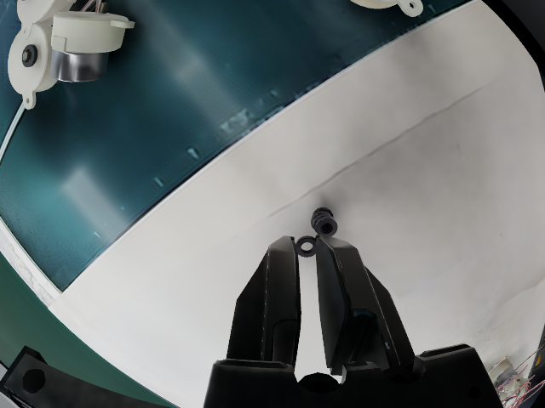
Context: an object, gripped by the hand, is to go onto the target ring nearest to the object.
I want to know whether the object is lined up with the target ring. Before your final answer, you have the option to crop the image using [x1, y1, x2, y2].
[240, 180, 340, 280]
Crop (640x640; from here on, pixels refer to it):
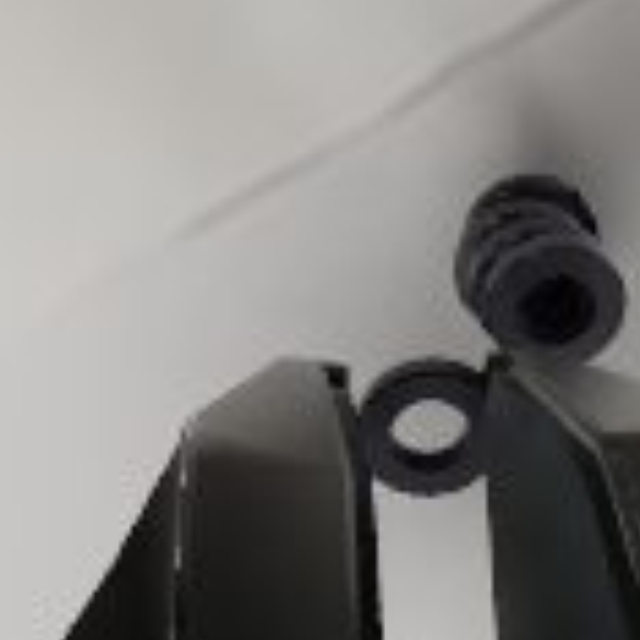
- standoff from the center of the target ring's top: 5.4 mm
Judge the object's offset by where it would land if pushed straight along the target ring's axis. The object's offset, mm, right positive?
-9.6 mm
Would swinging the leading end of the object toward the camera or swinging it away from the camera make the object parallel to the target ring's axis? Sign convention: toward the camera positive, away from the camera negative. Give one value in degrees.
1
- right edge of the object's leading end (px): (501,403)
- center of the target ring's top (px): (557,311)
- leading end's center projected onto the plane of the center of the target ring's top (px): (422,374)
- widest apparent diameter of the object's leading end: 149 px
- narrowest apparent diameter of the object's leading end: 125 px
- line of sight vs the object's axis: 32 degrees
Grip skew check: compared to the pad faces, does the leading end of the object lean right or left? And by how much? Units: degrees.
Can't tell exactly from this view: probably between 11 degrees left and 27 degrees right. A closer look or another angle would help.
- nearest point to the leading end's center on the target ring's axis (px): (569,353)
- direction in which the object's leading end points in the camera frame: [0.04, -0.40, 0.92]
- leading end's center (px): (428,419)
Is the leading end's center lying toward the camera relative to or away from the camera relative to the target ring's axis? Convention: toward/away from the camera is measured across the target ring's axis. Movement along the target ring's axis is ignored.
away
